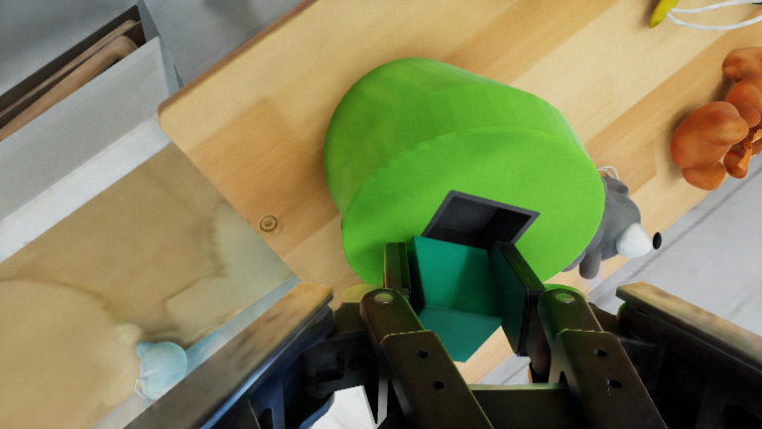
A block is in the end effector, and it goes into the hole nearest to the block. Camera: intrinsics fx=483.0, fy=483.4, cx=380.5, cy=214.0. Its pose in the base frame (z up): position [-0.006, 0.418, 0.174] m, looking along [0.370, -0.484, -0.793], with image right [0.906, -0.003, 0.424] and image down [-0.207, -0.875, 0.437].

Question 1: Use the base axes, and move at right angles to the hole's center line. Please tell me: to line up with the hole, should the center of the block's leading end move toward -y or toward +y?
+y

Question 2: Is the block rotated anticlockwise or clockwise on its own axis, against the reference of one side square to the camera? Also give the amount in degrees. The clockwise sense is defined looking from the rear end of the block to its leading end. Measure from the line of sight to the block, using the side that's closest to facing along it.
32° clockwise

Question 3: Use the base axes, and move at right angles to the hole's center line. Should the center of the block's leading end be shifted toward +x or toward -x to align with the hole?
+x

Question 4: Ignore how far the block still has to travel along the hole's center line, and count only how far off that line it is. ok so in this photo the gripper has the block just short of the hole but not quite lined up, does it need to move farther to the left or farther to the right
farther to the right

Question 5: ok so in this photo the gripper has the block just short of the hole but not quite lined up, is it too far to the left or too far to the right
too far to the left

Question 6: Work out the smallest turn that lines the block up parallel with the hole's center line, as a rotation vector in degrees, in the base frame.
[0, -1, 0]

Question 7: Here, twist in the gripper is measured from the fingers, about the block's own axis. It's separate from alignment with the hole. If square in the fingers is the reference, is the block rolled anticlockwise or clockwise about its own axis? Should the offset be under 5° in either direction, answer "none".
clockwise

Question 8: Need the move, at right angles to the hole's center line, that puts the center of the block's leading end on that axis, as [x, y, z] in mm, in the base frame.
[10.1, 14.2, 8.4]

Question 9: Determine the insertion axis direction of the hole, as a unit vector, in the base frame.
[0.35, 0.28, -0.89]

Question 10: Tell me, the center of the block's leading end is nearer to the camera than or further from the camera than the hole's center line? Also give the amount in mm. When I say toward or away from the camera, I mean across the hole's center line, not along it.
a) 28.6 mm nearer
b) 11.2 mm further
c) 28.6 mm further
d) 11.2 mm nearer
b

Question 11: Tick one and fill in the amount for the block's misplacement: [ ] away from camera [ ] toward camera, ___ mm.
Away from camera, 11.2 mm
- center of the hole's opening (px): [471, 235]
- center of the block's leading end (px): [433, 267]
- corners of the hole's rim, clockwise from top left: [453, 195], [532, 215], [487, 269], [414, 254]
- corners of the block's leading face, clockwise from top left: [412, 234], [486, 249], [450, 295], [382, 284]
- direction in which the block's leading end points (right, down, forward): [-0.08, -0.70, 0.70]
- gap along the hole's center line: 1.6 mm
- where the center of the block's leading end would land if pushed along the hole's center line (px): [432, 263]
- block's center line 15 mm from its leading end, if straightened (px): [439, 301]
